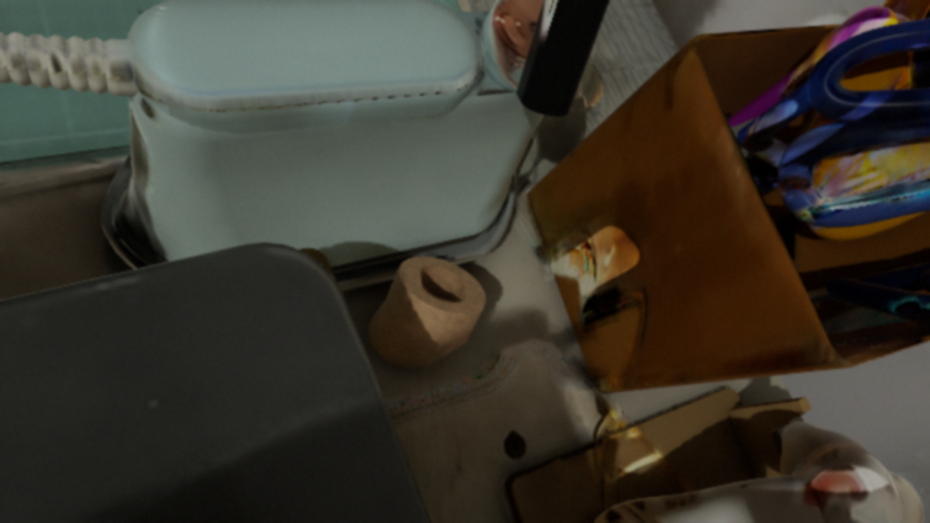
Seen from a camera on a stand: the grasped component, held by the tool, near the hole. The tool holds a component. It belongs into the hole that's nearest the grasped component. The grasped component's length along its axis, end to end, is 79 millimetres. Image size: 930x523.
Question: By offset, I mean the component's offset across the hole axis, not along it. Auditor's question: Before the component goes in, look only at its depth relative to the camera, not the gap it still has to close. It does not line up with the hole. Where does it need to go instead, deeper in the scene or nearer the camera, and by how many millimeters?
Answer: Deeper in the scene, 4.2 mm

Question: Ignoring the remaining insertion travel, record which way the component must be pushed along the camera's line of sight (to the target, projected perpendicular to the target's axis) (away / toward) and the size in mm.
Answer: Away, 4.2 mm

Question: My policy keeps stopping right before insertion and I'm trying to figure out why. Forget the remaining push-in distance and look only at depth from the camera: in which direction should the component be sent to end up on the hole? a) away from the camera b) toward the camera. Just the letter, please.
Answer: a

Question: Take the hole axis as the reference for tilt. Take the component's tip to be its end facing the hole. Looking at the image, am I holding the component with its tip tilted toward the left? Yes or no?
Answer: No

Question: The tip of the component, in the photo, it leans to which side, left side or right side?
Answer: right

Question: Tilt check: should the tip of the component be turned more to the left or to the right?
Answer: left

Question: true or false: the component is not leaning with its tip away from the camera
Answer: false

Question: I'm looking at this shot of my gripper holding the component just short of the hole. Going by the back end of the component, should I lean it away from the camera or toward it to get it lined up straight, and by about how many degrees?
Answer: Away from the camera, 5°

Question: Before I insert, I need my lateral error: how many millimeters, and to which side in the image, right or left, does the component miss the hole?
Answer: 5.4 mm, right
